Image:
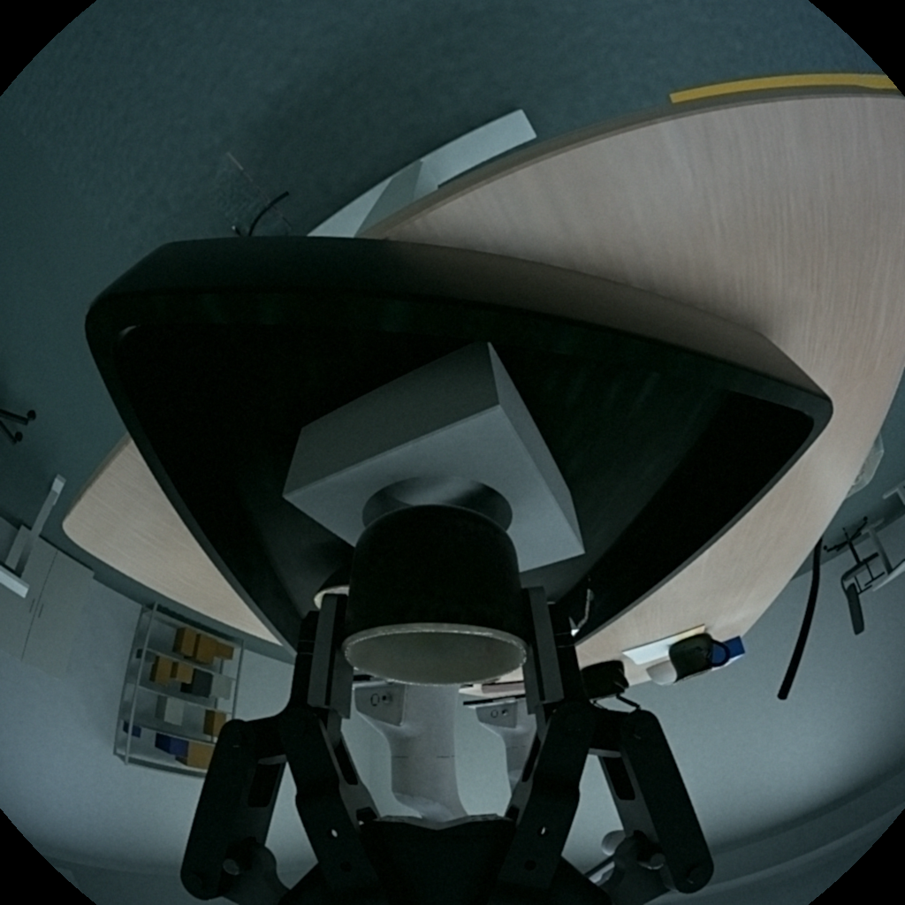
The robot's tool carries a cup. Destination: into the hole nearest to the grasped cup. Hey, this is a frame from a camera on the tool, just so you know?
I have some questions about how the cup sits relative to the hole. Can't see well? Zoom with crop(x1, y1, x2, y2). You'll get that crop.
crop(280, 390, 580, 690)
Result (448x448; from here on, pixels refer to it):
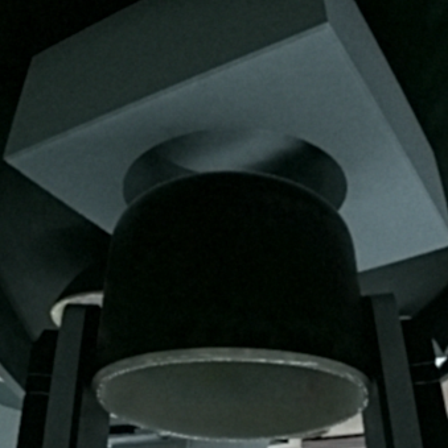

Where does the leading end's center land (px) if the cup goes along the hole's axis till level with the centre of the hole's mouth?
(231, 192)

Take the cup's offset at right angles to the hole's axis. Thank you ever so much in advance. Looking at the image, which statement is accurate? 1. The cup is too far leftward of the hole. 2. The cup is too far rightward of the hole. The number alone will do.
1

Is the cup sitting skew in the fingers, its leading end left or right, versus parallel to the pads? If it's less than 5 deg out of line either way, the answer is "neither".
neither

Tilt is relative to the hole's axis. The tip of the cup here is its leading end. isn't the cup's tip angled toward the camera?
no

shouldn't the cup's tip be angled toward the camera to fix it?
yes

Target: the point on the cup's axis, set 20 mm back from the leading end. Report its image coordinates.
(231, 307)

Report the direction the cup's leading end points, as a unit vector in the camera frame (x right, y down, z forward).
[-0.01, -0.67, 0.74]

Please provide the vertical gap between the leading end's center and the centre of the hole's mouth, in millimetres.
12

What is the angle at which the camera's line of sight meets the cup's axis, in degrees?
56

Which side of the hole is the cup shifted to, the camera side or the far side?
The camera side, 3 mm.

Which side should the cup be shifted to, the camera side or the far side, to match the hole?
The far side, 3 mm.

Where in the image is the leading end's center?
(232, 234)

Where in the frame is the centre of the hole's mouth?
(235, 198)

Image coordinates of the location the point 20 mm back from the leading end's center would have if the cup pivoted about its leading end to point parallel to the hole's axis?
(233, 311)

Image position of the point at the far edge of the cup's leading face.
(233, 286)

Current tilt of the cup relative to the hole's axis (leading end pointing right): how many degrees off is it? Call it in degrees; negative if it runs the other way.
1

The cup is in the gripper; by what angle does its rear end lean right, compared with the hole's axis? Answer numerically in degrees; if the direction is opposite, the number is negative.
-1

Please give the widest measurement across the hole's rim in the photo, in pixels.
225

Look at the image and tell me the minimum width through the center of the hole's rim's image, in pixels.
121

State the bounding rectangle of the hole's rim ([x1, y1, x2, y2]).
[122, 127, 346, 249]
